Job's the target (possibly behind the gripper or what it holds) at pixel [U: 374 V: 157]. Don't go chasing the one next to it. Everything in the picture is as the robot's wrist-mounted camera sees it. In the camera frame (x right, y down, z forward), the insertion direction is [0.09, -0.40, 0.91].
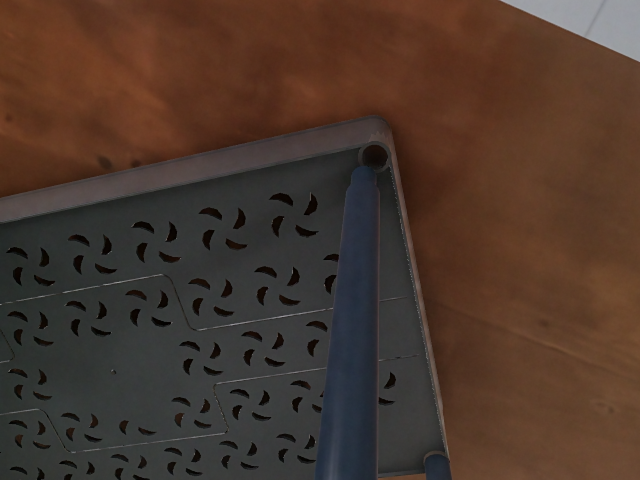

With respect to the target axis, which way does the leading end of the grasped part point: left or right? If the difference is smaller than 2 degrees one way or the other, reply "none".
none
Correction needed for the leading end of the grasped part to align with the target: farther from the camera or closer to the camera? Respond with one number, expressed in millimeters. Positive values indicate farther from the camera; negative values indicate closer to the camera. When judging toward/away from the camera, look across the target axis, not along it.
-9.4
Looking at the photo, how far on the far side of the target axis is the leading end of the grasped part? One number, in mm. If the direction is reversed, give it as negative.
9.4
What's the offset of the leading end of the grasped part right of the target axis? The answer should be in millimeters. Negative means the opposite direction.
-5.2
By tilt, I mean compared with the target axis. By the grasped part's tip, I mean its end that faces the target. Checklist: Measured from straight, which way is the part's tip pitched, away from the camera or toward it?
The tip is pitched 10.4° toward the camera.
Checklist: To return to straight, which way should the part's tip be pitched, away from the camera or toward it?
The tip should be pitched 10.4° away from the camera.
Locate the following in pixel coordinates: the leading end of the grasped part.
(363, 177)
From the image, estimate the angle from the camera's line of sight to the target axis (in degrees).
15.0
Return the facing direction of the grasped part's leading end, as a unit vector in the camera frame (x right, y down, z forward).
[0.10, -0.56, 0.82]
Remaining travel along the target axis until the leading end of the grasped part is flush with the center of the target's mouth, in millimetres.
Can't tell exactly from nearly end-on: roughly 0 to 9 mm. A side view would settle it.
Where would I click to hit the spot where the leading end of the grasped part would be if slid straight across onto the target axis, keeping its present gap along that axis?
(374, 158)
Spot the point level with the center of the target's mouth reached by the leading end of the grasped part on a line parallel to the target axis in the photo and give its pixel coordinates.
(364, 175)
